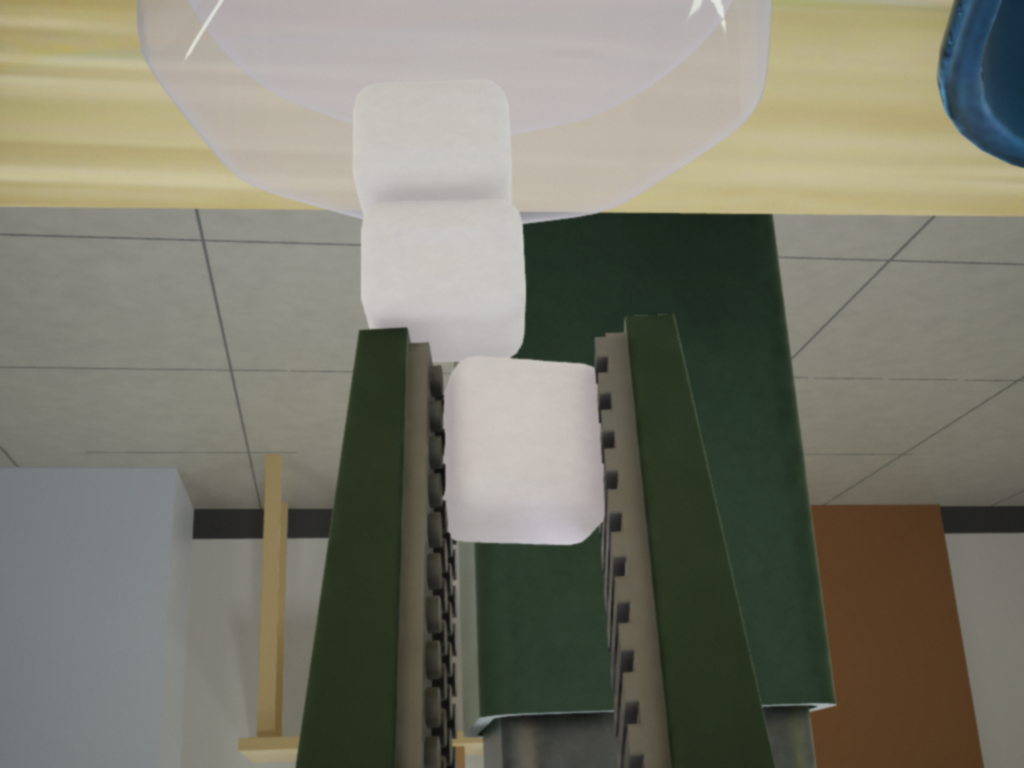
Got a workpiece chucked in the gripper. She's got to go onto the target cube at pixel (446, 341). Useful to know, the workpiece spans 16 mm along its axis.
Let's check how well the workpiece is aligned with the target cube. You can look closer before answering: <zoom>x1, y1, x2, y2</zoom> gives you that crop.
<zoom>270, 160, 770, 660</zoom>
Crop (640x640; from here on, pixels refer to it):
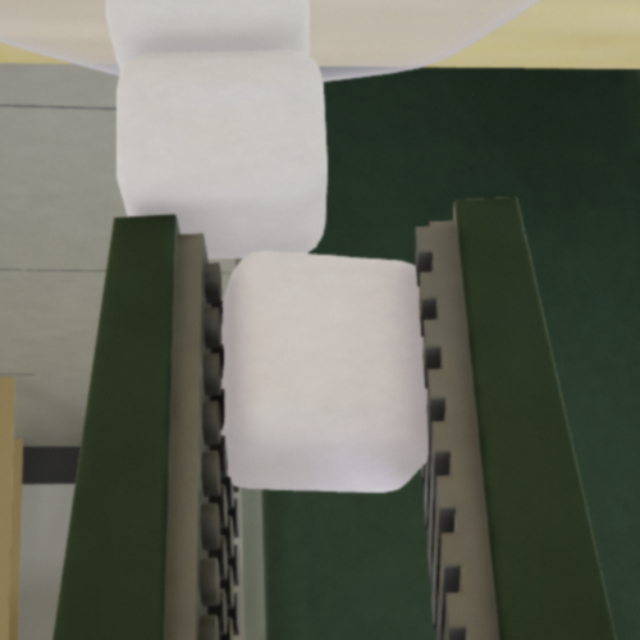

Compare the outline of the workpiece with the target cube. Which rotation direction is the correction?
Counterclockwise

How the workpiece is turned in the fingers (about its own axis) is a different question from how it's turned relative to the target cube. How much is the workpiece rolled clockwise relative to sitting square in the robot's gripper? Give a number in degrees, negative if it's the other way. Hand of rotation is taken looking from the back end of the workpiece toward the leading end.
14

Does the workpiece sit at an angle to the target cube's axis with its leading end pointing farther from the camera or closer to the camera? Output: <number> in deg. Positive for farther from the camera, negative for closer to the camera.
7

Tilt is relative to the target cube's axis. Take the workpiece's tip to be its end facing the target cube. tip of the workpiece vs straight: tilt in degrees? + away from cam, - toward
+7°

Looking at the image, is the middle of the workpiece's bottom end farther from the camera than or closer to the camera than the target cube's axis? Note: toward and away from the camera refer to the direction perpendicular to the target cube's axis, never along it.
farther
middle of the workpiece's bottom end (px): (321, 281)
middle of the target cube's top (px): (226, 231)
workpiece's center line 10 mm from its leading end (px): (326, 395)
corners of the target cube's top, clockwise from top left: (122, 196), (322, 190), (318, 263), (140, 268)
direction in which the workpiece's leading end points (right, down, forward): [-0.03, -0.89, 0.46]
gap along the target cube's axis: 3 mm
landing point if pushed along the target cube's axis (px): (319, 241)
